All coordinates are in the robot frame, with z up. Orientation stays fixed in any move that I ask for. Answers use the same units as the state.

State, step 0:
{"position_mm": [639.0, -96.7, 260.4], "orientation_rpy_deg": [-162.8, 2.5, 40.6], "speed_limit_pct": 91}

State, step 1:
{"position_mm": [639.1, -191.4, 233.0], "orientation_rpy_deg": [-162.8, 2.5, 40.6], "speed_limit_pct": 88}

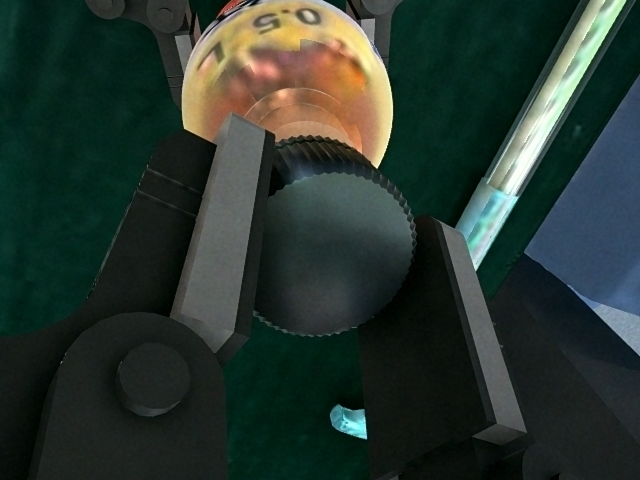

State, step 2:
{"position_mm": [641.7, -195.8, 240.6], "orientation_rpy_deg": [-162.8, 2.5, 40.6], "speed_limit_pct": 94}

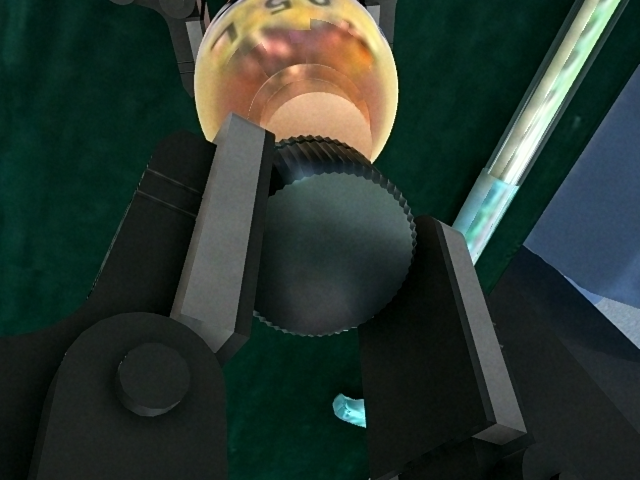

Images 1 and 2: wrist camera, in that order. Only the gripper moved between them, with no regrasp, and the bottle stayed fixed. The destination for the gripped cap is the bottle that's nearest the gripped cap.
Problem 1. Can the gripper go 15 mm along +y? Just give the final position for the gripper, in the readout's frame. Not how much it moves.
[641.7, -180.8, 240.6]
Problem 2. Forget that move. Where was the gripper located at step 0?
[639.0, -96.7, 260.4]
